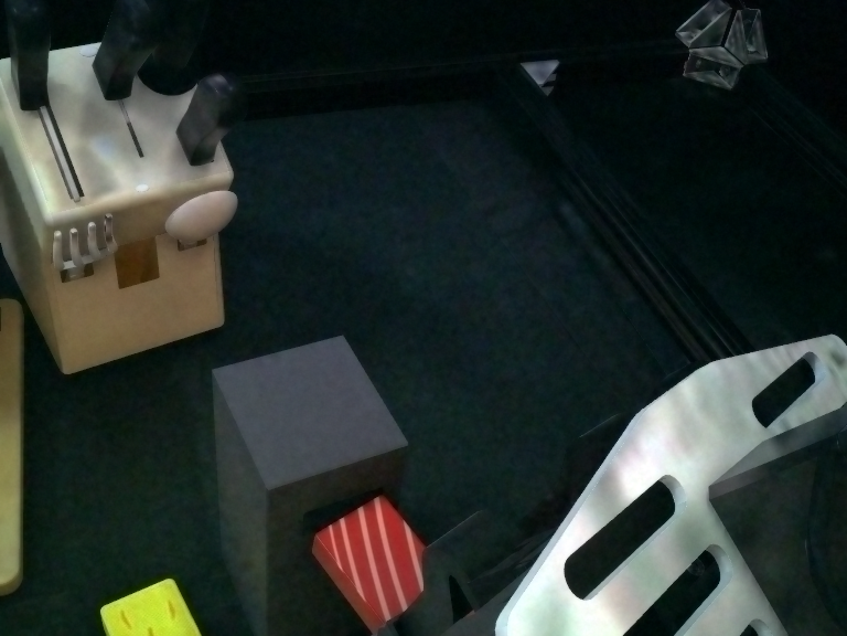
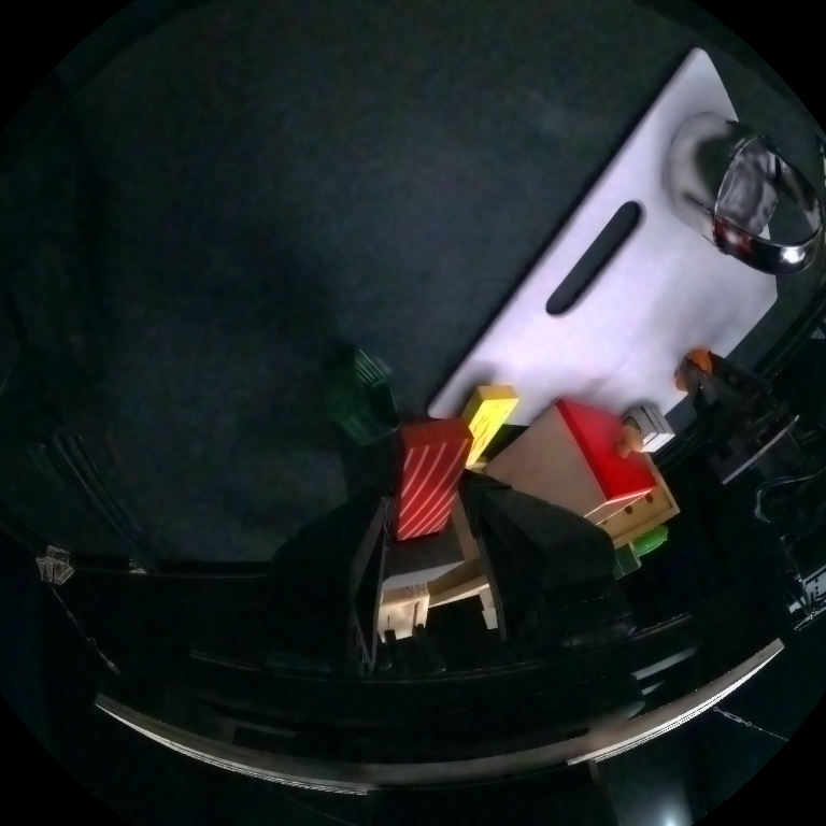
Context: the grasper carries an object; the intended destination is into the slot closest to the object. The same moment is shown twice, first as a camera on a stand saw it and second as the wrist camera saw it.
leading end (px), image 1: (346, 521)
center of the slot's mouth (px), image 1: (343, 511)
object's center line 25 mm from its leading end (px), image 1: (397, 587)
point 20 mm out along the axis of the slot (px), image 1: (370, 565)
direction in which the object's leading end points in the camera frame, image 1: [-0.61, -0.66, 0.44]
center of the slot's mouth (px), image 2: (414, 529)
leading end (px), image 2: (417, 526)
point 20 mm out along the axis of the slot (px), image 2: (427, 514)
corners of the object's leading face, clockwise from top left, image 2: (391, 522), (437, 512), (443, 530), (397, 541)
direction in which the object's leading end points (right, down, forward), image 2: [-0.07, 0.69, 0.72]
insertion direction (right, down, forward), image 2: [-0.31, 0.62, 0.72]
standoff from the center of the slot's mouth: 3.8 mm
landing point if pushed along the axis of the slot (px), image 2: (415, 529)
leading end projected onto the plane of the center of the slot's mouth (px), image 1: (341, 511)
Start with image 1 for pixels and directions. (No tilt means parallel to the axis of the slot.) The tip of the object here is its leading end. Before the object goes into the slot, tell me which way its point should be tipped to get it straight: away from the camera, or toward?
Away
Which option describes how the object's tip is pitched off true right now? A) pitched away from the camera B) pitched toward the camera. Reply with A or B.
B
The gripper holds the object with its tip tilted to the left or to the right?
The tip is tilted to the left.
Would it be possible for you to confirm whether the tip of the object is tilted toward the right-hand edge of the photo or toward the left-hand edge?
It is tilted toward the left-hand edge.
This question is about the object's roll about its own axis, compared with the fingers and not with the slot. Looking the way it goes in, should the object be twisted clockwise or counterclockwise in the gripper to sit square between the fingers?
It should be twisted clockwise in the gripper.
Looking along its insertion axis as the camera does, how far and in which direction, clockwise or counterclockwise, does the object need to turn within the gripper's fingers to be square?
It needs to turn 14.3° clockwise in the fingers.
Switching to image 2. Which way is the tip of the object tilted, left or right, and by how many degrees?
Right, 14.0 degrees
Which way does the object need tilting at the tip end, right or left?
Left
